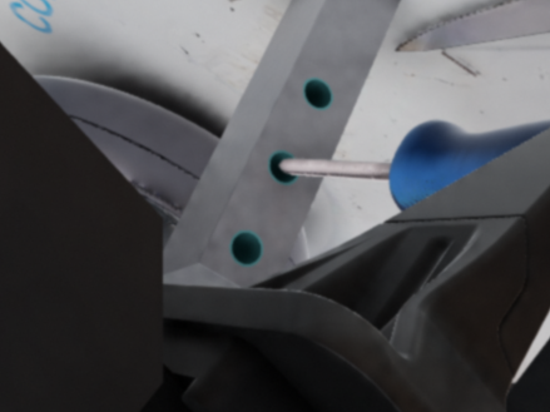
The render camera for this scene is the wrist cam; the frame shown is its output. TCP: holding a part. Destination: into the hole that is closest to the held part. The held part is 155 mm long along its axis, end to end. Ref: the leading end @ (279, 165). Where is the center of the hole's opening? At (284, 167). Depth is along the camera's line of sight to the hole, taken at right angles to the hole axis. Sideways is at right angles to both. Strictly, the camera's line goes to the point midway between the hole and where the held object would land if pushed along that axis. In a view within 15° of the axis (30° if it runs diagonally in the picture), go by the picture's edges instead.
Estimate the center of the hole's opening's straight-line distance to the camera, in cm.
25.5 cm
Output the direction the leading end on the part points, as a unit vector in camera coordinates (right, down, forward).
[-0.50, 0.02, 0.86]
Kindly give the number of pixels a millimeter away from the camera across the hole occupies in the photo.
3.2
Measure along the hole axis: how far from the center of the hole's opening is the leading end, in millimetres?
2.1 mm
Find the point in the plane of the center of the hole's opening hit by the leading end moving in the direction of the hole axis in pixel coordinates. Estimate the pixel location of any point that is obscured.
(276, 167)
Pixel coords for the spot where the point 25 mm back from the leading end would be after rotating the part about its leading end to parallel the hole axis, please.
(324, 144)
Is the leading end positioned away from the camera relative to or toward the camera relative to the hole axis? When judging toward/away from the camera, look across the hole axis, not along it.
Toward
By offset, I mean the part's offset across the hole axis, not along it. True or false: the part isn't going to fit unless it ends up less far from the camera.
False
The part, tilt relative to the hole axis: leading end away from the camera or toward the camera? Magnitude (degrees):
6° away
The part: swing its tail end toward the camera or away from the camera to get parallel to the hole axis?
Away
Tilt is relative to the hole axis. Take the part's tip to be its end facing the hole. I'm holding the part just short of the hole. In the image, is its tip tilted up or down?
Up
